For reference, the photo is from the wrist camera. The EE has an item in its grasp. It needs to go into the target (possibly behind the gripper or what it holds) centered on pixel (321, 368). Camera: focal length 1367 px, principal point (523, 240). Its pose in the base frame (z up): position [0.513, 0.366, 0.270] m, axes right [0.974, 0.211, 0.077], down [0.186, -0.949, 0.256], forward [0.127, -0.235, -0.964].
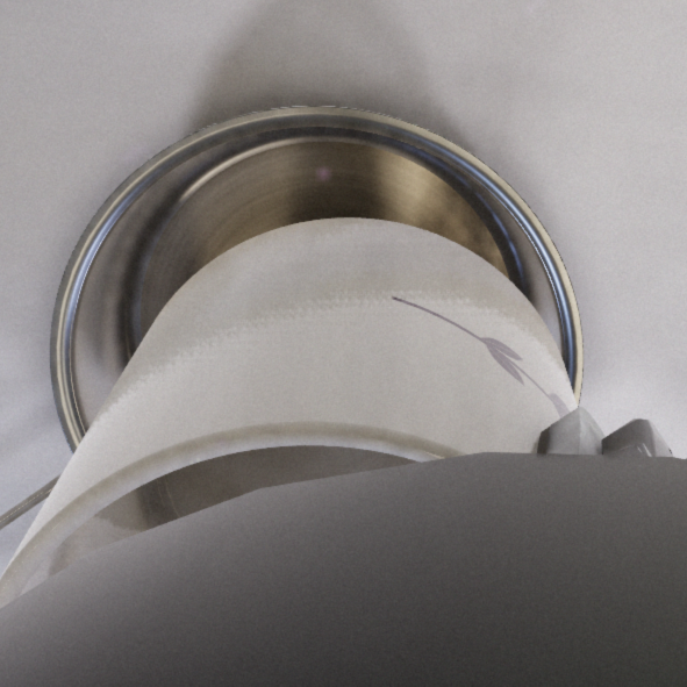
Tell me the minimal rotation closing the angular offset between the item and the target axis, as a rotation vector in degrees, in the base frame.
[0, 0, 0]
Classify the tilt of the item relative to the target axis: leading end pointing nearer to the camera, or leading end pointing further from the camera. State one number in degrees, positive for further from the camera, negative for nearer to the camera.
0
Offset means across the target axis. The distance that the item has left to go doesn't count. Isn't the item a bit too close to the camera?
No
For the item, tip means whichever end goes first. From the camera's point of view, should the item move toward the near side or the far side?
Toward the near side.
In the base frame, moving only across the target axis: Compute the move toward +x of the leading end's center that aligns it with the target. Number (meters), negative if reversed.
-0.008
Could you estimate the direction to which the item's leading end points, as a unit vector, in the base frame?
[0.01, -0.01, -1.00]
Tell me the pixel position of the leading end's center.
(352, 433)
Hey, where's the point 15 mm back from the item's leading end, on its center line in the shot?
(348, 467)
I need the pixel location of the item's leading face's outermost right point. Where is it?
(570, 462)
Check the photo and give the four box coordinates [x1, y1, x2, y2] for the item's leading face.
[124, 217, 573, 634]
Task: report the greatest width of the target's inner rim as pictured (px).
503 px
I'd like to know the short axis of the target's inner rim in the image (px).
467 px
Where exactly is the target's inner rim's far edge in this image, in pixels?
(288, 591)
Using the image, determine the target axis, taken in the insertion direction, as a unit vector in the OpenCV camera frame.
[-0.08, -0.26, 0.96]
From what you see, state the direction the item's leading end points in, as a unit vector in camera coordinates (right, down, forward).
[-0.07, -0.25, 0.97]
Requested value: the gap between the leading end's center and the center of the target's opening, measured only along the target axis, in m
0.007 m
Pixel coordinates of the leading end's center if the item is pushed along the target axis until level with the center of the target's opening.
(353, 419)
